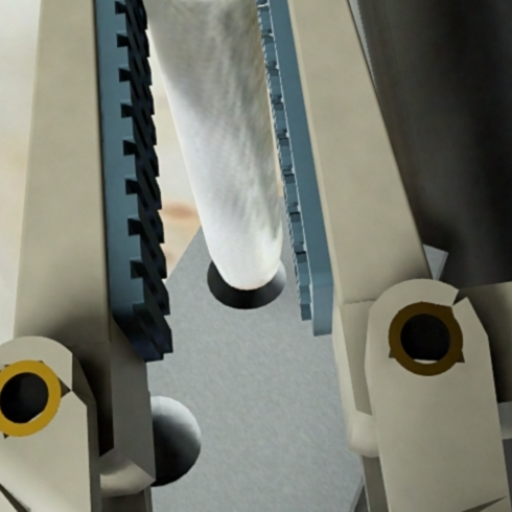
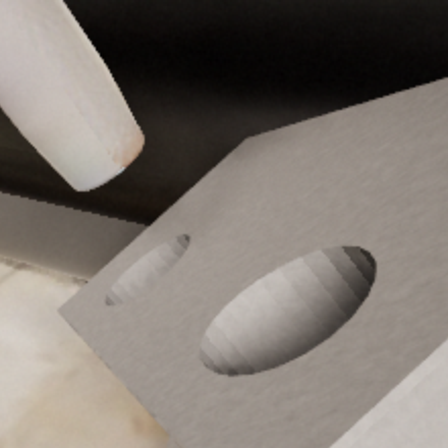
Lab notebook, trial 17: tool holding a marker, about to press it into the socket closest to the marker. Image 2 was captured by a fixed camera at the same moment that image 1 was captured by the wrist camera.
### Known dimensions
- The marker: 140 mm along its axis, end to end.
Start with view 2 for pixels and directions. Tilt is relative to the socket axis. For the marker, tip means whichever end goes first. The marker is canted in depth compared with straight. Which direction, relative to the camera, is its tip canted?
Away from the camera
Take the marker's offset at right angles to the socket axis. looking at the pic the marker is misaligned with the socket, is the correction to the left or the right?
to the left
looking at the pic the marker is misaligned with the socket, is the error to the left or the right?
to the right
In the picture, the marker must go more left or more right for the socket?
More left
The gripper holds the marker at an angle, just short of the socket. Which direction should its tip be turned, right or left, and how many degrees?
Right, 2 degrees
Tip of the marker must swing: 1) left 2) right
2
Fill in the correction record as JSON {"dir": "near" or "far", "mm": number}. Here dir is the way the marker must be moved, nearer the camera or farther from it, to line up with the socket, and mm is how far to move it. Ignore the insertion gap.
{"dir": "far", "mm": 7}
